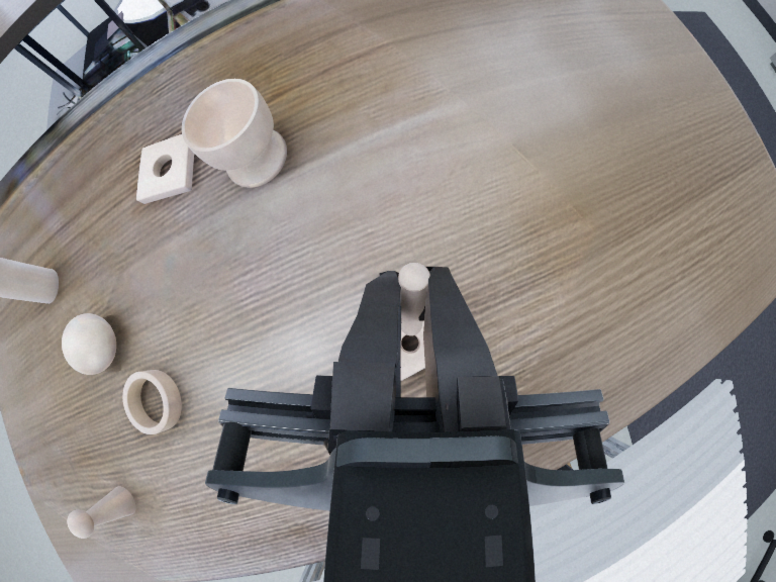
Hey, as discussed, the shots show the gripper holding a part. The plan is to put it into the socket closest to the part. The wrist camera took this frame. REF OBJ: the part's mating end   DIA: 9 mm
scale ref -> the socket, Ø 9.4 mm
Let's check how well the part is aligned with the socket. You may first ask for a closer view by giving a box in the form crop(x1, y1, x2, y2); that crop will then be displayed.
crop(350, 250, 460, 360)
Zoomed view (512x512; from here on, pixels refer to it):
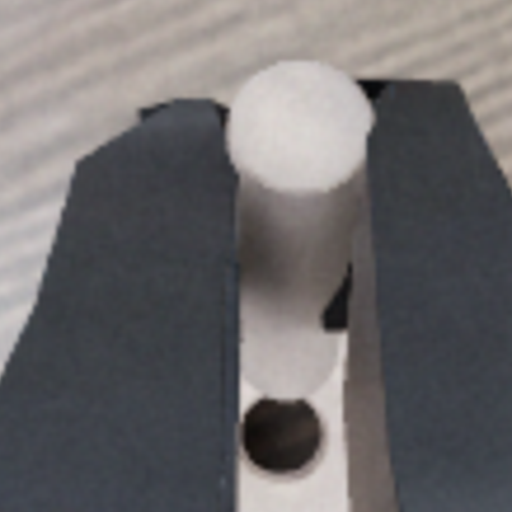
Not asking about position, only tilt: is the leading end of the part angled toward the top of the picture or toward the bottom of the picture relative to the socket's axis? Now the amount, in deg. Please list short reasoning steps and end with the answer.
Leading end at (286, 352)
30 mm back along its center line: (291, 230)
If it were straight, that would be at (291, 345)
The difference has a component of 115.9 px toward the top of the picture
At about 14.24 px/mm, that's 115.9 / 14.24 = 8.1 mm
Its back end leans asin(8.1 / 30) = 16° that way, so its leading end points toward the bottom of the picture
So: 16 deg down
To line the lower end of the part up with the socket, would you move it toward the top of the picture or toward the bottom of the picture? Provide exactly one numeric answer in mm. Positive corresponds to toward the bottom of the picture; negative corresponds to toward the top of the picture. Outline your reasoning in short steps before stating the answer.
Leading end at (286, 352), socket at (282, 437)
Gap along the axis ≈ 36.3 mm
Pushed straight in, it lands at (283, 357)
Its miss has a component of 79.6 px toward the top of the picture
Scale that way ≈ 9.22 px/mm
Offset = 79.6 / 9.22 = 8.6 mm
So: 8.6
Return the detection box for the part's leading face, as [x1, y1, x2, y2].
[235, 303, 337, 401]
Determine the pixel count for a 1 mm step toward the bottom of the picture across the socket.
9.2
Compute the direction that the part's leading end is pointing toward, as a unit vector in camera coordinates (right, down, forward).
[0.05, 0.37, 0.93]
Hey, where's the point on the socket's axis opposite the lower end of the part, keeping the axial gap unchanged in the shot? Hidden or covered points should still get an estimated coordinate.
(285, 451)
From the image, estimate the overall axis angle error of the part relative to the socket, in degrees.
16
